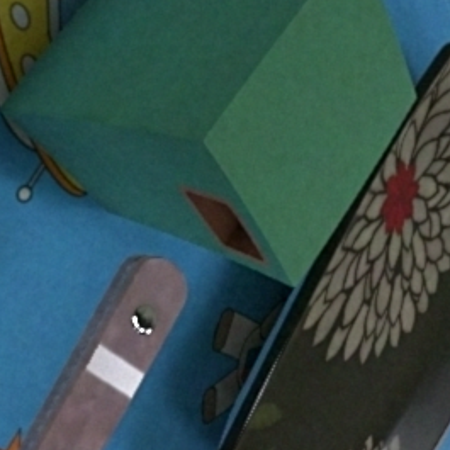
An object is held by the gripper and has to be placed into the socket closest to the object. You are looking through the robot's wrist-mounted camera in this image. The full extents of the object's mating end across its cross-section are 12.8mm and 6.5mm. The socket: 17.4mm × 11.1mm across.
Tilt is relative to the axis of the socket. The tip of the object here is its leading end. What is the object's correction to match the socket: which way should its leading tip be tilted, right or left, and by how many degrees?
Right, 7 degrees
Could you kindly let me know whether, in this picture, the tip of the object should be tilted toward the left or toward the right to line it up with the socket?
The tip should be tilted toward the right.
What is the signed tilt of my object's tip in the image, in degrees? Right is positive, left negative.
-7°
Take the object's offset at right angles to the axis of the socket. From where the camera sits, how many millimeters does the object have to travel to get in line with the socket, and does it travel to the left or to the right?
5.3 mm, to the right
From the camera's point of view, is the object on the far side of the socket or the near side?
The far side
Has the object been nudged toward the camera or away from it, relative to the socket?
Away from it
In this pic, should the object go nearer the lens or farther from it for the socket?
Nearer
